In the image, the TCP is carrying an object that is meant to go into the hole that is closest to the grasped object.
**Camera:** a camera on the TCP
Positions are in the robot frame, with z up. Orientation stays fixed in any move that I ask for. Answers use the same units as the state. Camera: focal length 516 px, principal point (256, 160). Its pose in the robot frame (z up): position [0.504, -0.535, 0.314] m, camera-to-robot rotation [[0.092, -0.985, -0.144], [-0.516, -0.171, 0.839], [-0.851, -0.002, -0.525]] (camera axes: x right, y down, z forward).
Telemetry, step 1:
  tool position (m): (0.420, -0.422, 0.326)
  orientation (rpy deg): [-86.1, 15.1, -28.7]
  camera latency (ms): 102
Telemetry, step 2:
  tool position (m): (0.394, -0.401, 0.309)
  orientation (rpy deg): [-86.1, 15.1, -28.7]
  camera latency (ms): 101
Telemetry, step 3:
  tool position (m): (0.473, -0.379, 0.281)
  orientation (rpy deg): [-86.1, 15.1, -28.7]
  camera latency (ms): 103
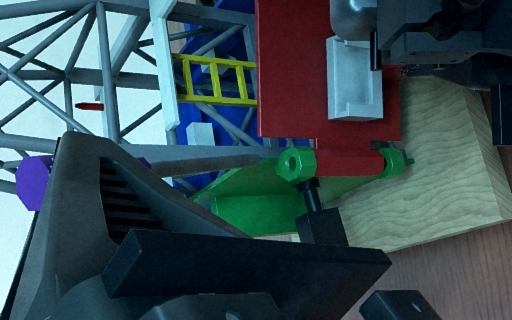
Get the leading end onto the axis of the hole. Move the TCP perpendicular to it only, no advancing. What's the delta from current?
(-0.003, 0.003, 0.000)
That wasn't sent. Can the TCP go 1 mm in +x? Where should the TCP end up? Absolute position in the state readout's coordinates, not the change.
(0.474, -0.379, 0.281)
